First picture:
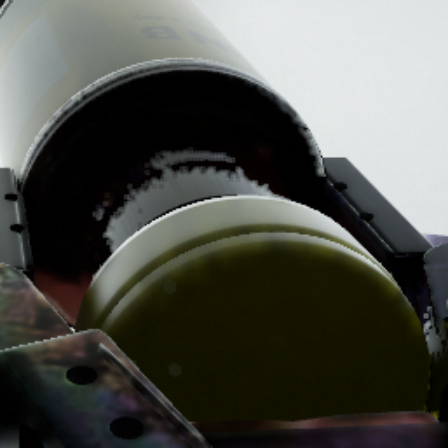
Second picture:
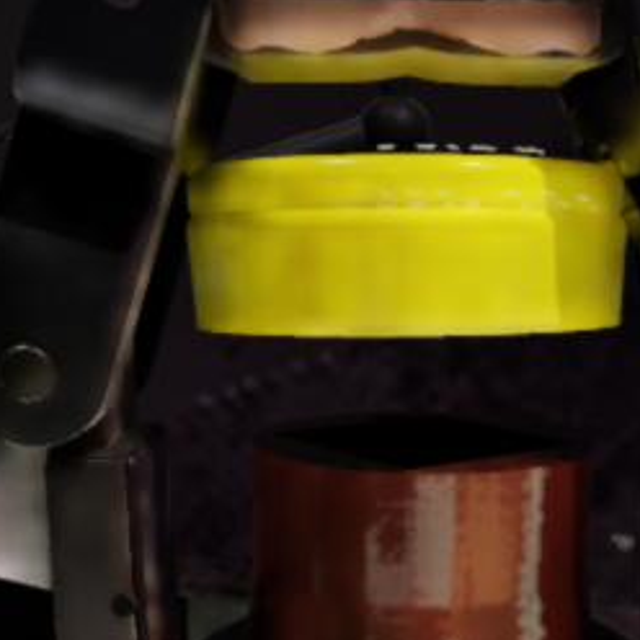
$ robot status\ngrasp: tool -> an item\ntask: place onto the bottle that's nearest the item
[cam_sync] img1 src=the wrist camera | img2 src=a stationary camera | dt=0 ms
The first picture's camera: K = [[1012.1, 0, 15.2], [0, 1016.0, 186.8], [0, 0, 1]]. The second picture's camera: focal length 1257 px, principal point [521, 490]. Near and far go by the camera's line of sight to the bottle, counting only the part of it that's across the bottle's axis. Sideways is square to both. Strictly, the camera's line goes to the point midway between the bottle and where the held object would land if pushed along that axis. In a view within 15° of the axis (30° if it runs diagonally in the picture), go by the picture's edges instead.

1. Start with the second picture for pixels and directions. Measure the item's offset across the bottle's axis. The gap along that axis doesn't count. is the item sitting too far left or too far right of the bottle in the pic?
too far left
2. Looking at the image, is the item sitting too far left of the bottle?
Yes
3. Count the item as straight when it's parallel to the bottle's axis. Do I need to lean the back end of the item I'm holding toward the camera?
Yes.
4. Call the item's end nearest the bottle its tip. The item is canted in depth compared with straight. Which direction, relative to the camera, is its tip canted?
Toward the camera
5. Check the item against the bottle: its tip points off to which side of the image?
Right
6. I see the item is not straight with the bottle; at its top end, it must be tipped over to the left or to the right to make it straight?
It must be tipped to the right.
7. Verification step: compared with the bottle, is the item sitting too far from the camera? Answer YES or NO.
YES
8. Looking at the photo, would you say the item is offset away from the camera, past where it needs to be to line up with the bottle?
Yes
